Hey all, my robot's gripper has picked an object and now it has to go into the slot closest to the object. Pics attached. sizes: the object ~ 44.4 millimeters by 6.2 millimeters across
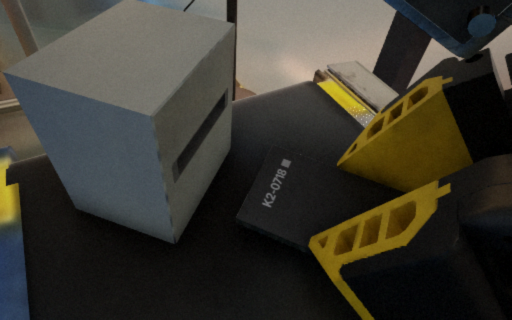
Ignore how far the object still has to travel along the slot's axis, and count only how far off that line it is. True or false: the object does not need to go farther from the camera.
True
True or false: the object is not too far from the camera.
False
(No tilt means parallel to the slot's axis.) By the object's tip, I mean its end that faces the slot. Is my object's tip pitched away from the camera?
Yes.
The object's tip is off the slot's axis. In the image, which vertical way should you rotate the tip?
Down
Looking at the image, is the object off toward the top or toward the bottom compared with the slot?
It's off toward the bottom of the image.
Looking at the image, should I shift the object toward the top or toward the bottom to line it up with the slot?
Shift it toward the top of the image.
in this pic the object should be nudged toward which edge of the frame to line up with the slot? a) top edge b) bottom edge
a
